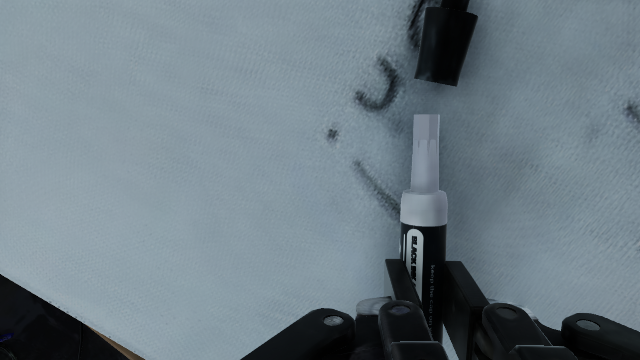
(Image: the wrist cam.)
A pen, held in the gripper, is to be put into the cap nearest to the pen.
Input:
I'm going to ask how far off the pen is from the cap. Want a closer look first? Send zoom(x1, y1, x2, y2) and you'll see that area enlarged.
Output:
zoom(370, 40, 520, 190)
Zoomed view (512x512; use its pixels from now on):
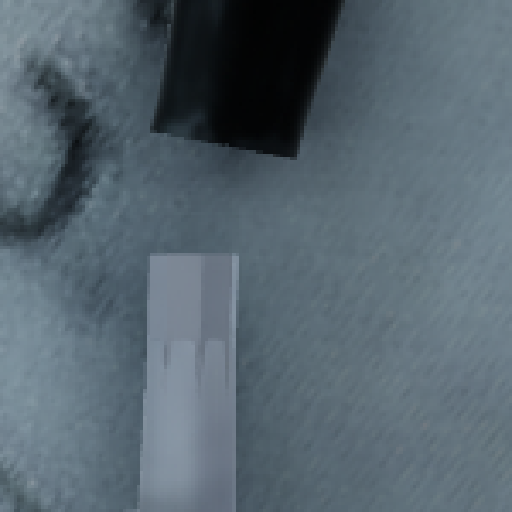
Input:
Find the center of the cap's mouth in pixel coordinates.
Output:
[222, 145]
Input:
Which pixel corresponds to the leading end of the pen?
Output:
[193, 254]
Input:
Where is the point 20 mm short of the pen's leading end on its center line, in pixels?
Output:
[187, 447]
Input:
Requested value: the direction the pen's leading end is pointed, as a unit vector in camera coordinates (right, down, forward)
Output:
[0.00, -0.99, -0.13]
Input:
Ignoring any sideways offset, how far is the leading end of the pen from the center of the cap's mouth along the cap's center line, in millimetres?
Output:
11.3 mm
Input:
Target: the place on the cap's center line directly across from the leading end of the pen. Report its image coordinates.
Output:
[196, 252]
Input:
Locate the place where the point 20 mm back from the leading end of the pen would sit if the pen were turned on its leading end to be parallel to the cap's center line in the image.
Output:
[148, 440]
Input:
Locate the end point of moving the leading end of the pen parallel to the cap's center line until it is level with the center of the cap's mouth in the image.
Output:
[220, 145]
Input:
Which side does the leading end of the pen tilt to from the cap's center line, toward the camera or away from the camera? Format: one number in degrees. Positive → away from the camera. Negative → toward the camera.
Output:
+5
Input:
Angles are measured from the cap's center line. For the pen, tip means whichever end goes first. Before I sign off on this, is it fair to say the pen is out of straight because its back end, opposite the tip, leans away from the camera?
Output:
No
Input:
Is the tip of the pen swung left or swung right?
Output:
It's swung left.
